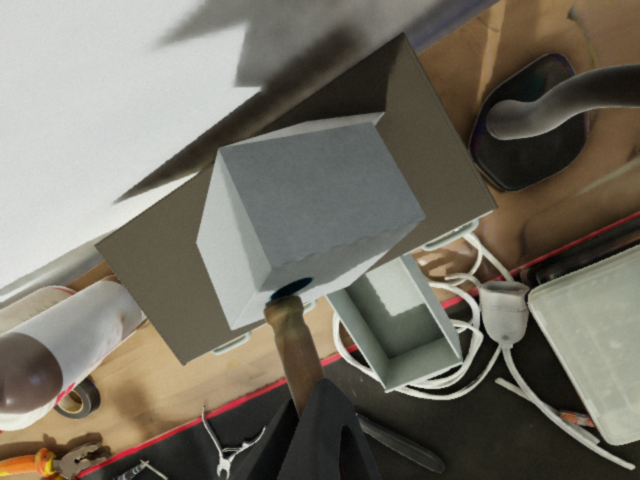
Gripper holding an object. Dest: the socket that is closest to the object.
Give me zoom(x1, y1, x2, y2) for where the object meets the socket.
zoom(200, 250, 350, 400)
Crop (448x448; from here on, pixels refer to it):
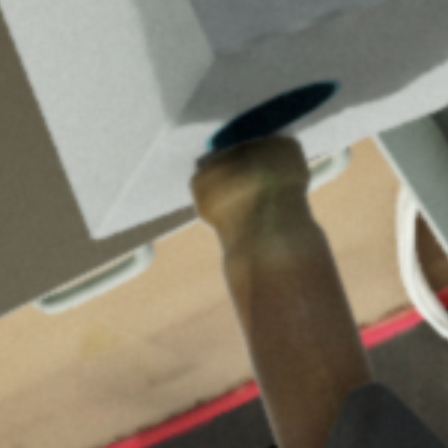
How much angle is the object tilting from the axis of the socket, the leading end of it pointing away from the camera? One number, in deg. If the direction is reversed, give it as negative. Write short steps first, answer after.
If it were straight, the object would be seen about 79° from end-on
It's seen about 71° from end-on
Its rear end leans 79 - 71 = 8° closer to the camera, so its leading end points farther from the camera
=> 8
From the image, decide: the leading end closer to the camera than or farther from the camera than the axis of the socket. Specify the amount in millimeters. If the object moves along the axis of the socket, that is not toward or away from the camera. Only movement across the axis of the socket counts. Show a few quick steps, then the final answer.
Leading end at [241, 157], socket at [273, 115]
Gap along the axis ≈ 1.2 mm
Pushed straight in, it lands at [237, 147]
Its miss has a component of 14.4 px farther from the camera
Scale that way ≈ 1.74 px/mm
Offset = 14.4 / 1.74 = 8.3 mm
=> farther, 8.3 mm
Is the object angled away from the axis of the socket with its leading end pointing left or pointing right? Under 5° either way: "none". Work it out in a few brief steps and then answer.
Leading end at [241, 157]
20 mm back along its center line: [302, 317]
If it were straight, that would be at [311, 317]
The difference has a component of 8.0 px left
At about 9.03 px/mm, that's 8.0 / 9.03 = 0.9 mm
Its rear end leans asin(0.9 / 20) = 3° that way, so its leading end points right
=> none
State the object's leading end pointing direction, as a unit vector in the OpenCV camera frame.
[-0.37, -0.83, 0.41]
